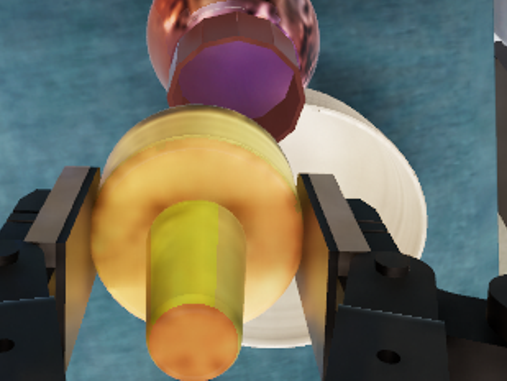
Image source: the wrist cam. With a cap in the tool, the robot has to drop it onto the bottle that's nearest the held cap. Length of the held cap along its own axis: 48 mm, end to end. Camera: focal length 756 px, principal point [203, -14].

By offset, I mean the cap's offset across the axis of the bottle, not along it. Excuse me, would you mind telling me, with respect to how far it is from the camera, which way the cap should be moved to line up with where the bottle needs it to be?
Nearer the camera
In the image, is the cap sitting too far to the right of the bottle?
No
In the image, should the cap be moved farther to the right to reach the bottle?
Yes
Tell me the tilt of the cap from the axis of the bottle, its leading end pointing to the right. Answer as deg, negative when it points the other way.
0
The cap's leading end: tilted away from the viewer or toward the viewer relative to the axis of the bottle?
Away
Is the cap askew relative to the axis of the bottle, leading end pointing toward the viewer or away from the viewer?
Away
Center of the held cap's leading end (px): [197, 192]
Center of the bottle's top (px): [236, 98]
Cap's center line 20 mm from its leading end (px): [196, 243]
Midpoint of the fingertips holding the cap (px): [197, 227]
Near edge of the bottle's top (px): [235, 36]
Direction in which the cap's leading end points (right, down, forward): [0.01, -0.21, 0.98]
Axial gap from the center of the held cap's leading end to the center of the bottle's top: 35 mm
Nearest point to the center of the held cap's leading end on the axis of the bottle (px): [241, 182]
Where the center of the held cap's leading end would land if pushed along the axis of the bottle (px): [200, 107]
